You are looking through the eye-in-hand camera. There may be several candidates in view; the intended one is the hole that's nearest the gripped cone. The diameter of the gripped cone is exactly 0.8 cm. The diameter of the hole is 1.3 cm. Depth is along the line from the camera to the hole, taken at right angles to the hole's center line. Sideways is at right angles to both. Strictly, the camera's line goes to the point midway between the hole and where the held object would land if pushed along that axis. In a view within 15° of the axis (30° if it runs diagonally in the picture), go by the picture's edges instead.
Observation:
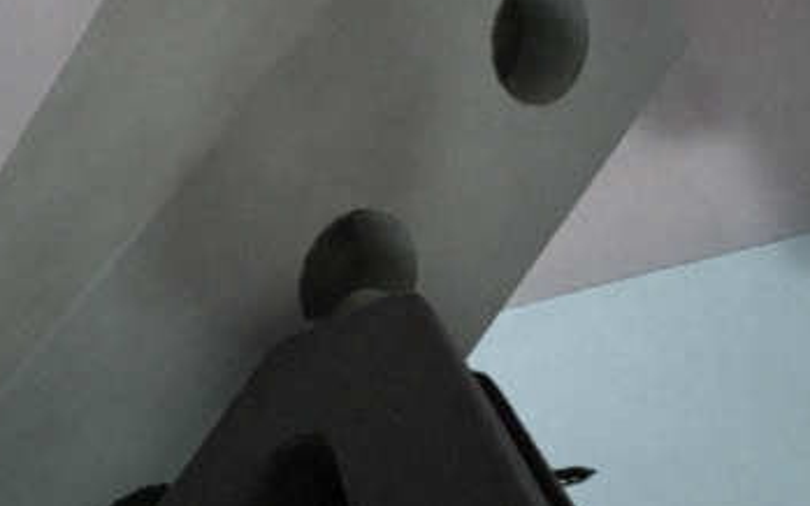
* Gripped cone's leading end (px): [361, 330]
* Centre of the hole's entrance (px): [360, 279]
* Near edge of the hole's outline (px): [305, 255]
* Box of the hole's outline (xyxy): [299, 208, 417, 350]
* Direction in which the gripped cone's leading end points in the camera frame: [-0.42, -0.26, 0.87]
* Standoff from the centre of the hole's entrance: 2.6 mm
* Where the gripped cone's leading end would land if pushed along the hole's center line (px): [344, 322]

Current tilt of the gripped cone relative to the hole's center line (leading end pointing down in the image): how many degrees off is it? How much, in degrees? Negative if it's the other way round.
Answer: -10.0

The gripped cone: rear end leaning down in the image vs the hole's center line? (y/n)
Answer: Yes

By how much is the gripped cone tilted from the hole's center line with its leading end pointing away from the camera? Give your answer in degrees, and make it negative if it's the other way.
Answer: 3.5

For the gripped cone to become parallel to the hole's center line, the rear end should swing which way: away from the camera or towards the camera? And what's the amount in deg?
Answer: Away, 3.5°
